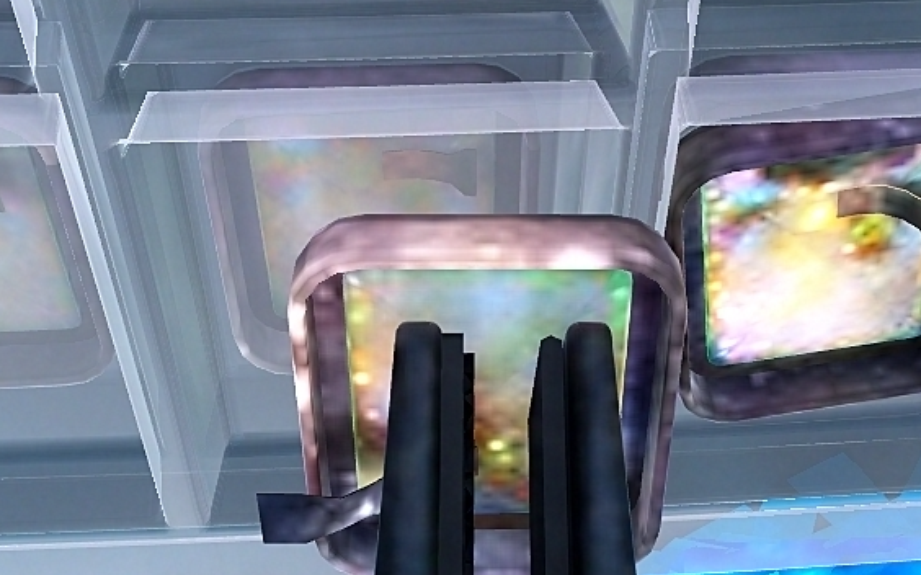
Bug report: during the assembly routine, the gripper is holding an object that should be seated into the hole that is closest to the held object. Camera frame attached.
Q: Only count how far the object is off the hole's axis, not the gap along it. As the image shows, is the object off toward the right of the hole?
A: Yes

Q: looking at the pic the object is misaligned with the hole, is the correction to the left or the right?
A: to the left

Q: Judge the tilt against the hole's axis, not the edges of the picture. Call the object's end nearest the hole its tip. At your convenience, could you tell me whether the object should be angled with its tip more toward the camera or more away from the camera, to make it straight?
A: Toward

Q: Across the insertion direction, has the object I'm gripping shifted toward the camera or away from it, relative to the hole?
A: It has shifted toward the camera.

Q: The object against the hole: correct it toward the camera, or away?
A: away

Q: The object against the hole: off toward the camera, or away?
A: toward the camera

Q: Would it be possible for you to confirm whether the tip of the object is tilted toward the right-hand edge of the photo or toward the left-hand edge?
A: It is tilted toward the right-hand edge.
